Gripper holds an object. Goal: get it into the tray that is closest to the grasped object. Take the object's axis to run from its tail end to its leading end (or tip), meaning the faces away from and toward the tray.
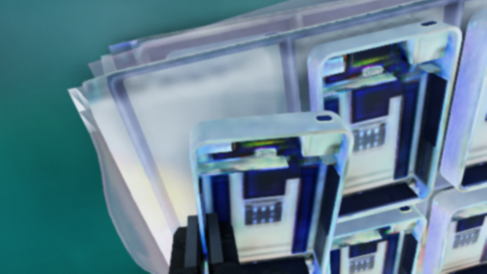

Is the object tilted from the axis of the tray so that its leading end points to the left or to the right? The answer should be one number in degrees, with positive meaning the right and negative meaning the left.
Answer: 1

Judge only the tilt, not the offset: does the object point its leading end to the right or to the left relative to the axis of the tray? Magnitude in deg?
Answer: 1° right

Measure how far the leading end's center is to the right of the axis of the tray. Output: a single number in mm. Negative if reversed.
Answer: 14.2

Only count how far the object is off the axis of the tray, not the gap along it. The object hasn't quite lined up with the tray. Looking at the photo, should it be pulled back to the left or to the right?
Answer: It should be pulled back to the left.

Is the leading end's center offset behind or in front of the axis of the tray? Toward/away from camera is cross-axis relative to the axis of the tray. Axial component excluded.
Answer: Behind

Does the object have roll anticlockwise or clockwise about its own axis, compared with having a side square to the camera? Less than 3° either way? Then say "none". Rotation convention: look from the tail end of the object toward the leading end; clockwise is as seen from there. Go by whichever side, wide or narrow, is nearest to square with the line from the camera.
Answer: Clockwise

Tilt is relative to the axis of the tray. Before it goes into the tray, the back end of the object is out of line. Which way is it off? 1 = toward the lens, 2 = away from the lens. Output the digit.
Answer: 2

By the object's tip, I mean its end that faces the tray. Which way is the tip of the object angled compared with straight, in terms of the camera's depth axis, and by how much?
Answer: Toward the camera, 2°

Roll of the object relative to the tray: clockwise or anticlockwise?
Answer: Clockwise

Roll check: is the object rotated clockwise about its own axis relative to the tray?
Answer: Yes
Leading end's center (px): (263, 199)
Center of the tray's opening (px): (226, 162)
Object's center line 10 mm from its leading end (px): (266, 213)
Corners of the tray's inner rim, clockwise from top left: (112, 78), (286, 39), (305, 219), (184, 248)
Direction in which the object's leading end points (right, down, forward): [-0.13, -0.54, 0.83]
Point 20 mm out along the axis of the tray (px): (231, 185)
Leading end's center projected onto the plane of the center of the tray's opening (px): (256, 179)
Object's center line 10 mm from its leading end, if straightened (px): (267, 213)
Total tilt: 3°
